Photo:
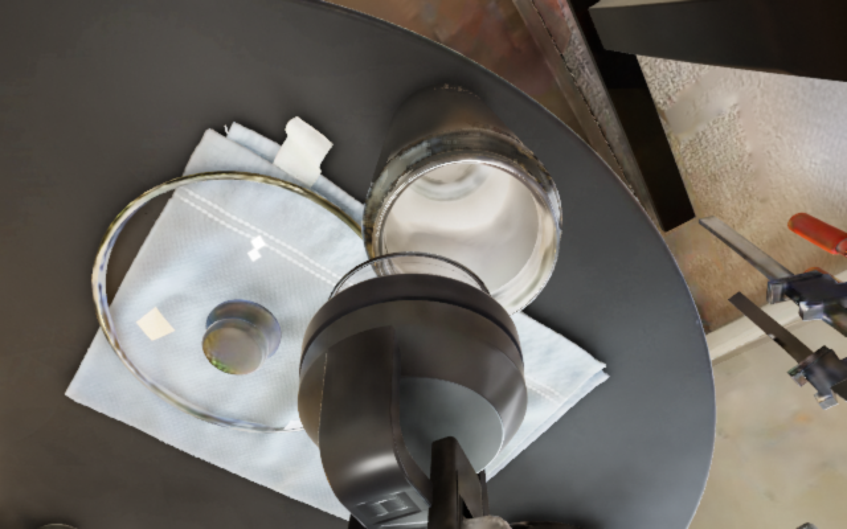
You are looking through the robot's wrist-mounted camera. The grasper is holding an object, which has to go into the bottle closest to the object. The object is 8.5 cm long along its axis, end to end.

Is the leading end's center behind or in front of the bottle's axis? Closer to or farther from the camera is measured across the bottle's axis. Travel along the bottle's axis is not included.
Behind

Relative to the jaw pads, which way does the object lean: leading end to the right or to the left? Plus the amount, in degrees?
0.5° right

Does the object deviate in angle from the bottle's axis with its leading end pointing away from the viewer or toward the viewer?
Toward

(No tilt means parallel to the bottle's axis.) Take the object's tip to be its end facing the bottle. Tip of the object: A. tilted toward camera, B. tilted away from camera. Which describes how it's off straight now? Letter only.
A

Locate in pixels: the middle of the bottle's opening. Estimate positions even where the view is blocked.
[465, 249]

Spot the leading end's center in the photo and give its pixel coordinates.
[410, 319]

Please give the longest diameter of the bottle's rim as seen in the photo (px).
178

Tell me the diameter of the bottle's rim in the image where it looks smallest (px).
160

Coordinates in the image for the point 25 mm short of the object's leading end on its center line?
[411, 365]

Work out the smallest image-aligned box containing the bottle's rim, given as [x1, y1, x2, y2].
[377, 162, 554, 324]

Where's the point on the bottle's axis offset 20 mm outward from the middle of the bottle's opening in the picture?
[470, 273]

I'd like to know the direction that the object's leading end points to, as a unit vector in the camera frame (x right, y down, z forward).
[-0.04, -0.57, 0.82]

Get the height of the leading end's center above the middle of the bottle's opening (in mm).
8.0

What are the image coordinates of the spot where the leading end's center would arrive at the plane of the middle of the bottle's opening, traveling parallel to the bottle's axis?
[410, 309]

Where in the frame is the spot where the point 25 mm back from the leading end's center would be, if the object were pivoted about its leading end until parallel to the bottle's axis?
[409, 357]

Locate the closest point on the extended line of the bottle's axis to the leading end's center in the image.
[467, 258]
